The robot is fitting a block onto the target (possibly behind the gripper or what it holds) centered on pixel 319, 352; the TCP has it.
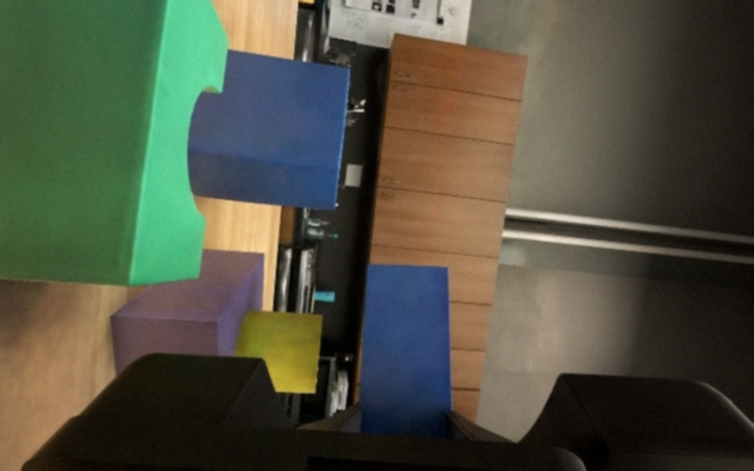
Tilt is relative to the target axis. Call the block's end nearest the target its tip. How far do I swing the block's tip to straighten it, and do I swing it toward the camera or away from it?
12°, toward the camera
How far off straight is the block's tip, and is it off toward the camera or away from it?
12°, away from the camera
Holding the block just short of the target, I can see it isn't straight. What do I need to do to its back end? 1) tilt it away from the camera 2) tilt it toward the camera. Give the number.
1
